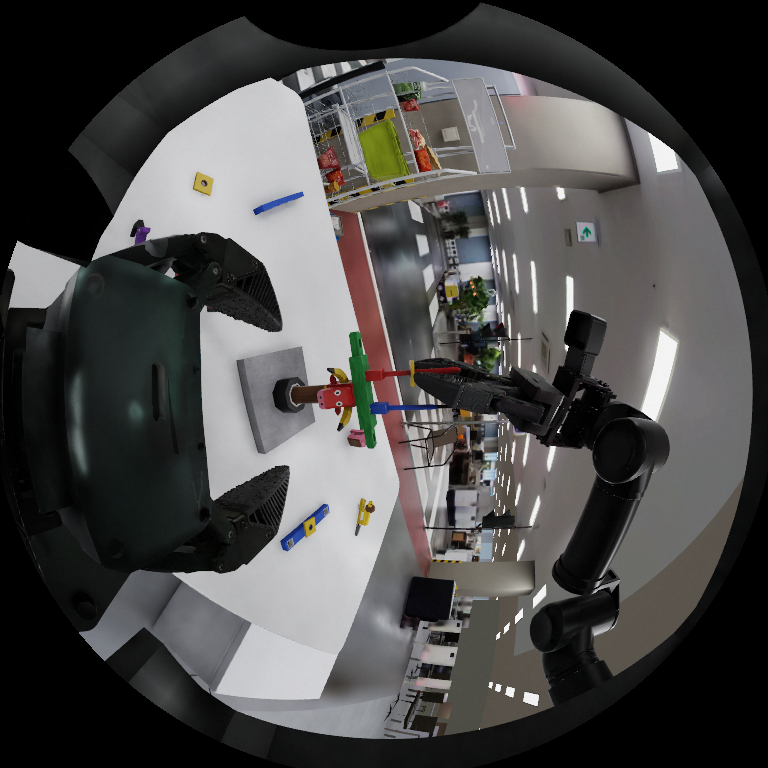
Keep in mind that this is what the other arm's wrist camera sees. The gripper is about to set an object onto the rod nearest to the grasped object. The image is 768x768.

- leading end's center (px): (410, 373)
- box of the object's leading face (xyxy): [409, 359, 411, 386]
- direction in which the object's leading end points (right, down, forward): [-1.00, 0.03, 0.04]
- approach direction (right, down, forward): [-0.94, 0.05, 0.34]
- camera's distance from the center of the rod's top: 30.6 cm
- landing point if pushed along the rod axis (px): (382, 374)

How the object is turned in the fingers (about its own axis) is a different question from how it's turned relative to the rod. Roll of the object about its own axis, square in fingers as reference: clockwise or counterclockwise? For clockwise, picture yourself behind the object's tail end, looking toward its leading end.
clockwise

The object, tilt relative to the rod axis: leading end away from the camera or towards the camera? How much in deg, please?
towards, 18°

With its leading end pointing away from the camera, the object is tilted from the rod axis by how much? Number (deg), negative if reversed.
-18

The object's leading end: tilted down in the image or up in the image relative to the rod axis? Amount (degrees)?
up, 2°

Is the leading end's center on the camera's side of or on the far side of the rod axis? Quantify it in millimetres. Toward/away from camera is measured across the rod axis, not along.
Hard to tell from this view: probably between 9 mm to the camera's side and 5 mm to the far side. I'd look again from closer, or from another side.
